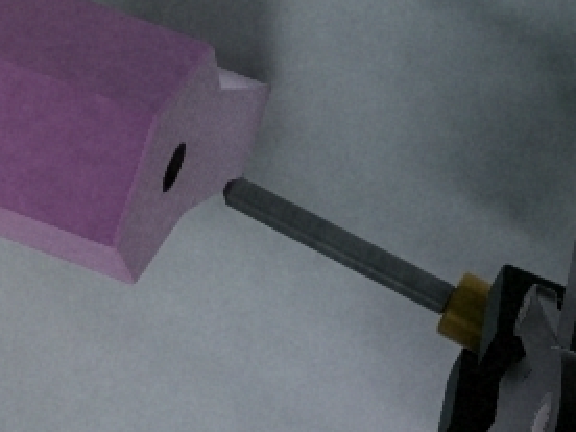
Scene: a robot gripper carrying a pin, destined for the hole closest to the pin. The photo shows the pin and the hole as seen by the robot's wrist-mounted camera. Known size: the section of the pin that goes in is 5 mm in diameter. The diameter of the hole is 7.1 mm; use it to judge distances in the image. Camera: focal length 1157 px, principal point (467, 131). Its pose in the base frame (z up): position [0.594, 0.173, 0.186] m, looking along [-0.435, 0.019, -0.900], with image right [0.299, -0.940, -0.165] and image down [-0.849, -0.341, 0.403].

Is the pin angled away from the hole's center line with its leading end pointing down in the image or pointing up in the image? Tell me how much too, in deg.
up, 7°
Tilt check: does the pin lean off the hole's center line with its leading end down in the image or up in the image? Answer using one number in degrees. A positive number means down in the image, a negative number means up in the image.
-7
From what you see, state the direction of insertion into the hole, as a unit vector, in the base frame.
[0.00, 1.00, 0.00]
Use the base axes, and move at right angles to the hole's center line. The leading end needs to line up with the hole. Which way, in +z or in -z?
+z
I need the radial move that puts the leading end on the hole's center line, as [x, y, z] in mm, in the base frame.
[1.0, 0.0, 1.5]
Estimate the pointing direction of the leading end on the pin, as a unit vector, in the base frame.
[0.09, 0.99, -0.09]
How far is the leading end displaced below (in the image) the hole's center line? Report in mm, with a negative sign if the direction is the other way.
0.0
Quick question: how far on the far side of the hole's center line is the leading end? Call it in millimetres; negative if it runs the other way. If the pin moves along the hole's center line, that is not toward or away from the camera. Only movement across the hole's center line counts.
1.8
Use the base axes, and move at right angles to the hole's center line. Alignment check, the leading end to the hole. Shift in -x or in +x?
+x
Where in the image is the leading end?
(226, 186)
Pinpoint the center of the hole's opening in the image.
(174, 167)
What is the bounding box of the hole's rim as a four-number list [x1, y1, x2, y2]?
[164, 145, 184, 188]
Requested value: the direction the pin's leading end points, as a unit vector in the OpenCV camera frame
[-0.89, -0.45, 0.06]
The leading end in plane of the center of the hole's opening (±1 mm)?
no
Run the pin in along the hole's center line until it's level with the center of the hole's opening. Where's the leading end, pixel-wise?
(176, 168)
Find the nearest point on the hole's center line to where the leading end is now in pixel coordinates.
(224, 185)
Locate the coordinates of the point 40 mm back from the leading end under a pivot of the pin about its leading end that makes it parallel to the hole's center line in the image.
(467, 274)
